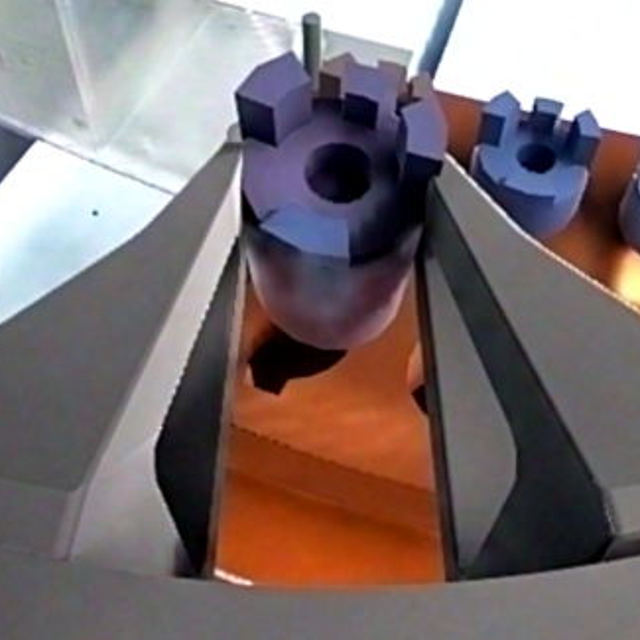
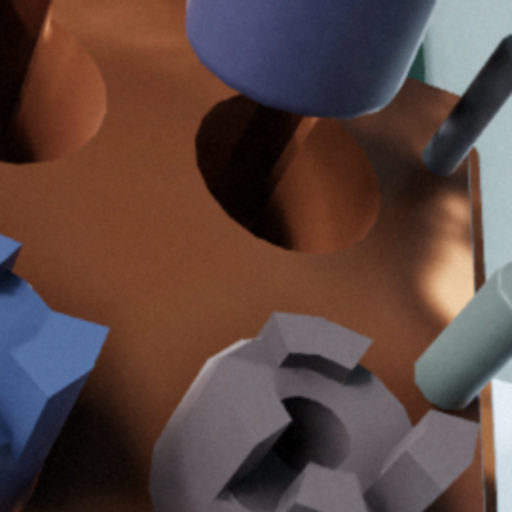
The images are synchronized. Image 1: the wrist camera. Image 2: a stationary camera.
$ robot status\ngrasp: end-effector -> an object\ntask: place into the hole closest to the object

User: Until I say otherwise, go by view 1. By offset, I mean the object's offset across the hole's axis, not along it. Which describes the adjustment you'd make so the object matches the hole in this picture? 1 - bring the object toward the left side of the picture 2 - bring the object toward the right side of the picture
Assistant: 1
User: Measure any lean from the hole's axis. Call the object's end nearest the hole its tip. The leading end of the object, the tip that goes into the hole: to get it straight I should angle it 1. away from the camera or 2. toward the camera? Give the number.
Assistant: 2
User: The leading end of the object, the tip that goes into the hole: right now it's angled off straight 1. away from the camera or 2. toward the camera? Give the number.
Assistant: 1
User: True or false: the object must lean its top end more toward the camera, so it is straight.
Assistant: False
